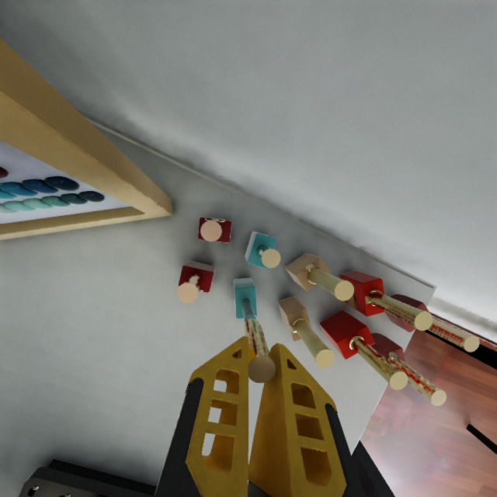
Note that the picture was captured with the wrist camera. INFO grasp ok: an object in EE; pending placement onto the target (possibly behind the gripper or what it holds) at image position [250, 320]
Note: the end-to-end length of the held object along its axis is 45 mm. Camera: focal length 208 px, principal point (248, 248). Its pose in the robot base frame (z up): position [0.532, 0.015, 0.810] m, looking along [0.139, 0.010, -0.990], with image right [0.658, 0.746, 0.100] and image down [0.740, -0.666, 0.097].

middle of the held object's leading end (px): (251, 326)
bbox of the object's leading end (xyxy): [243, 318, 260, 334]
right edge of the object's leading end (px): (260, 324)
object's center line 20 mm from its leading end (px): (255, 342)
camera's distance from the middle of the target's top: 17.3 cm
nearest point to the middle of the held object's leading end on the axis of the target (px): (252, 328)
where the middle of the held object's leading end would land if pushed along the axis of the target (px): (249, 318)
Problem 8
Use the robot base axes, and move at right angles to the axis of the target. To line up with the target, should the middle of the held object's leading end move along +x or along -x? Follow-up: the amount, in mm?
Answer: +x, 1.5 mm
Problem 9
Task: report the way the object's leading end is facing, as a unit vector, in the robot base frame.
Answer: [-0.01, 0.02, -1.00]
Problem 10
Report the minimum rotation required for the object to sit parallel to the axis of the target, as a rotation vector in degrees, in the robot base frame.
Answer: [-1, 0, 0]
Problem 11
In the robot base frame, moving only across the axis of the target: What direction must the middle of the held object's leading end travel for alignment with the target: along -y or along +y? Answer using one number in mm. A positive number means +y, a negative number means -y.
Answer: -0.9
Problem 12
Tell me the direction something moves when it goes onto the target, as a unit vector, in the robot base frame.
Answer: [0.00, 0.00, -1.00]
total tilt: 1 degree
